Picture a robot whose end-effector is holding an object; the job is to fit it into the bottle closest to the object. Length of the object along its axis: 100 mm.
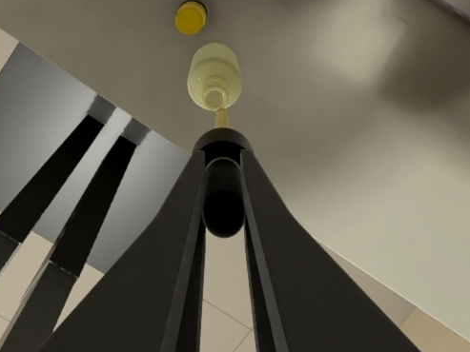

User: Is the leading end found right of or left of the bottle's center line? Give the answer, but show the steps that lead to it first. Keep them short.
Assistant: Leading end at (221, 111), bottle at (215, 98)
Gap along the axis ≈ 28.5 mm
Pushed straight in, it lands at (220, 92)
Its miss has a component of 6.0 px right
Scale that way ≈ 1.56 px/mm
Offset = 6.0 / 1.56 = 3.8 mm
=> right
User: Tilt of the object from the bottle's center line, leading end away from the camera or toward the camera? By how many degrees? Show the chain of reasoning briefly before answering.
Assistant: Leading end at (221, 111)
50 mm back along its center line: (222, 147)
If it were straight, that would be at (224, 165)
The difference has a component of 17.5 px toward the camera
At about 2.35 px/mm, that's 17.5 / 2.35 = 7.4 mm
Its tail end leans asin(7.4 / 50) = 9° that way, so its leading end points away from the camera
=> away, 9 degrees
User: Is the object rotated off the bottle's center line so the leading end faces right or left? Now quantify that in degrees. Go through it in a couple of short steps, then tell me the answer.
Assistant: Leading end at (221, 111)
50 mm back along its center line: (222, 147)
If it were straight, that would be at (224, 165)
The difference has a component of 1.4 px left
At about 2.49 px/mm, that's 1.4 / 2.49 = 0.6 mm
Its tail end leans asin(0.6 / 50) = 1° that way, so its leading end points right
=> right, 1 degree
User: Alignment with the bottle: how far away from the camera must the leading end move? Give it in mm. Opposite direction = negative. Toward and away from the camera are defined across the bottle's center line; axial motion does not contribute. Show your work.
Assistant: Leading end at (221, 111), bottle at (215, 98)
Gap along the axis ≈ 28.5 mm
Pushed straight in, it lands at (220, 92)
Its miss has a component of 6.4 px toward the camera
Scale that way ≈ 1.51 px/mm
Offset = 6.4 / 1.51 = 4.2 mm
=> 4.2
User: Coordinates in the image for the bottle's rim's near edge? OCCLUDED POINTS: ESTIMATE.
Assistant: (214, 90)
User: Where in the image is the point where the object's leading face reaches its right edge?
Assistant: (226, 111)
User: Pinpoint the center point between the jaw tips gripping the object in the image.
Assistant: (223, 166)
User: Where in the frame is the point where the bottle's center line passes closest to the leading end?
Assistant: (215, 119)
